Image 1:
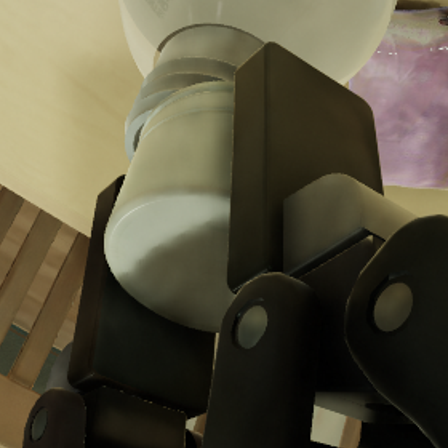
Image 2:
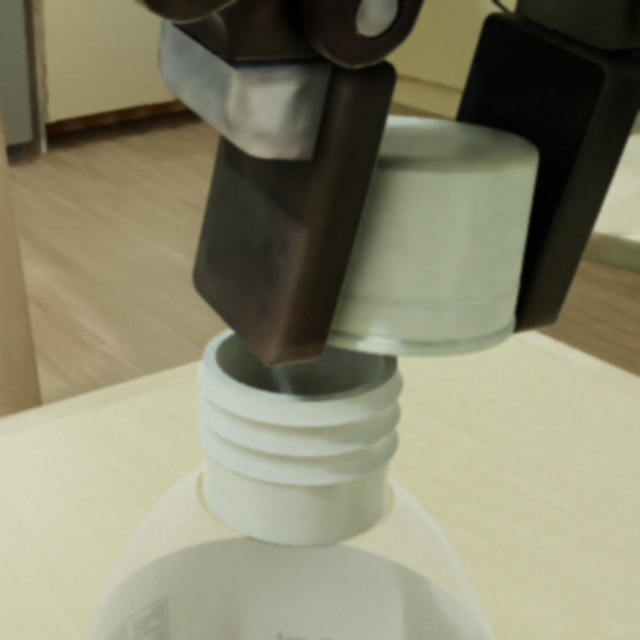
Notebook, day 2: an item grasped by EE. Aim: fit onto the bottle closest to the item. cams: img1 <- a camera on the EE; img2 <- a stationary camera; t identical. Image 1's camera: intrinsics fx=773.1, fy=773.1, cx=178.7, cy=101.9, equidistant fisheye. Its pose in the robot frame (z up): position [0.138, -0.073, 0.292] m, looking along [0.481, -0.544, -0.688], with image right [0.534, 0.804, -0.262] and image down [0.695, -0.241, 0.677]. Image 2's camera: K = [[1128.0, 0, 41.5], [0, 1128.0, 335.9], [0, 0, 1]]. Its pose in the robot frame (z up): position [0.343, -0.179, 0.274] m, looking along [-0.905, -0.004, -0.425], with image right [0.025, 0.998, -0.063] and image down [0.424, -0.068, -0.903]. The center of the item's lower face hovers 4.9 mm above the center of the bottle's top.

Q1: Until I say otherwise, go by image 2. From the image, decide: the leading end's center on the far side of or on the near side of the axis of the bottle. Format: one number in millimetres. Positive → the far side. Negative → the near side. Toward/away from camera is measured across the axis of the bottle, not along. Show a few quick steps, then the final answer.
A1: Image 2: leading end at (382, 312), bottle at (298, 356)
Image 1: leading end at (237, 161), bottle at (193, 158)
Let g be the gap along the axis, d the offset away from image 2's camera, and s the offset to the right in image 2
s ≈ 10.3 mm
In image 2 it looks 6.2 mm out along the axis: 0.9 g + 0.44 d - 0.02 s = 6.2
In image 1 it looks -1.9 mm out along the axis: 0.77 g - 0.56 d - 0.31 s = -1.9
Solving: g = 4.9 mm, d = 4.5 mm
Answer: 4.5

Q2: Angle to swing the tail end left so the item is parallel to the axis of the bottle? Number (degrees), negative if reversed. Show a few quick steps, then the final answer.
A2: Leading end at (382, 312)
20 mm back along its center line: (402, 161)
If it were straight, that would be at (392, 164)
The difference has a component of 10.4 px right
At about 8.42 px/mm, that's 10.4 / 8.42 = 1.2 mm
Its tail end leans asin(1.2 / 20) = 3° that way, so its leading end points left
Answer: 3

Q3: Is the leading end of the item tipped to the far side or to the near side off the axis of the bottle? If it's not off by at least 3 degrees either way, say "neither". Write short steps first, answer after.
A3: Leading end at (382, 312)
20 mm back along its center line: (402, 161)
If it were straight, that would be at (392, 164)
The difference has a component of 4.4 px to the far side
At about 2.37 px/mm, that's 4.4 / 2.37 = 1.9 mm
Its tail end leans asin(1.9 / 20) = 5° that way, so its leading end points to the near side
Answer: Near side
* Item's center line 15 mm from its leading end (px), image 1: (219, 228)
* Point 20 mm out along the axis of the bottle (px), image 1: (161, 251)
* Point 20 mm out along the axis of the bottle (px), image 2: (304, 212)
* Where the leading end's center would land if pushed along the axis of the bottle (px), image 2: (379, 346)
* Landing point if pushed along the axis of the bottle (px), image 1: (244, 139)
